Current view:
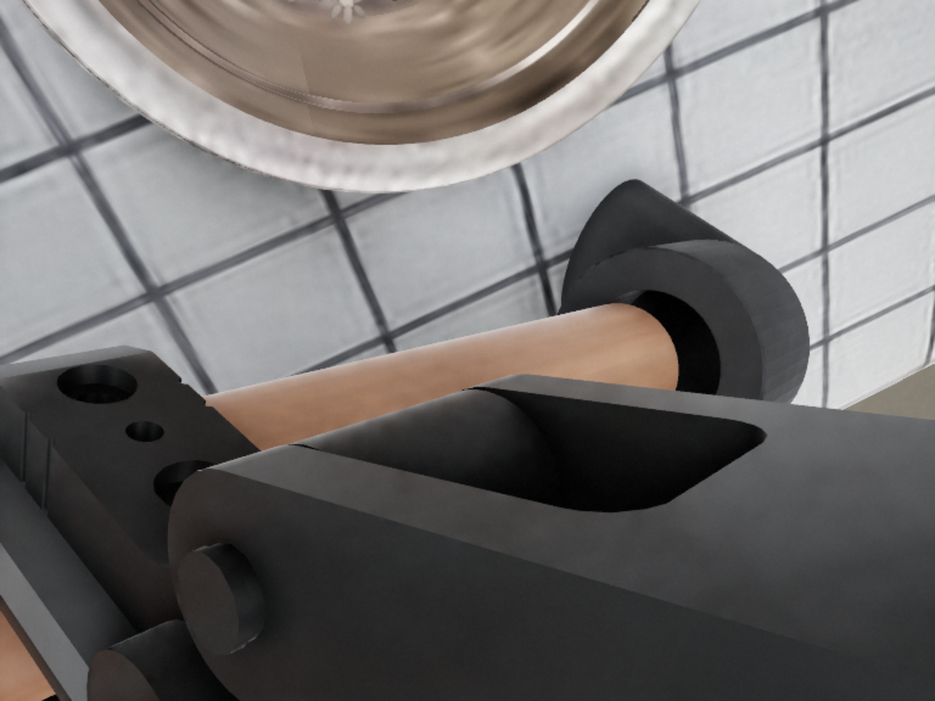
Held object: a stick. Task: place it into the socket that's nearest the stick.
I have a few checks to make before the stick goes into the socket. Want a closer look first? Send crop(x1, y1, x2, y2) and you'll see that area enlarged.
crop(450, 230, 750, 530)
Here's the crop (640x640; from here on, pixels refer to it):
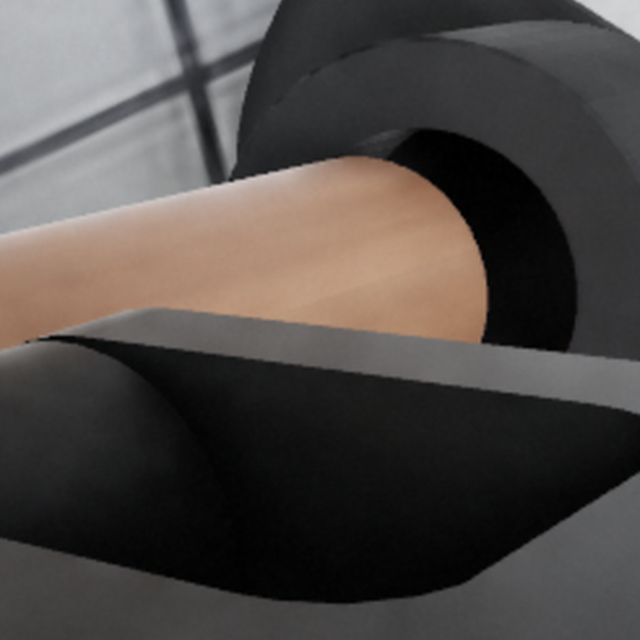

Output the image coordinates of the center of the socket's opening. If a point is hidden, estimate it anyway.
[423, 284]

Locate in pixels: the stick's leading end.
[373, 284]

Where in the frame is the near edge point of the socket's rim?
[564, 231]

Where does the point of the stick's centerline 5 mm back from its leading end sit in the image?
[347, 293]

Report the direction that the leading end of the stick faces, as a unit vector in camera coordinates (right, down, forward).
[0.65, -0.16, 0.74]

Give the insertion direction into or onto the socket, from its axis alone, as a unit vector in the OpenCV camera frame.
[0.60, -0.16, 0.78]

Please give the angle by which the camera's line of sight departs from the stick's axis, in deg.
32

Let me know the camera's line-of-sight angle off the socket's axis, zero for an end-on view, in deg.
27

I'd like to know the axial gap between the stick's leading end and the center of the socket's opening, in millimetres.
1

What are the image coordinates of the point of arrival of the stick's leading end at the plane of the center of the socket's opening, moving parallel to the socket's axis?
[379, 282]

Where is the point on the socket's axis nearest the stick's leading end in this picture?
[417, 287]

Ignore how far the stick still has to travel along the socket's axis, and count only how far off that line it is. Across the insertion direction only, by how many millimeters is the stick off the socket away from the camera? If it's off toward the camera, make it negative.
+4 mm

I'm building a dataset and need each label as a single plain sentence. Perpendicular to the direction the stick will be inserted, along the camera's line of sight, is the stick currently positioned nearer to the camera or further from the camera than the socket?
It is positioned further from the camera.
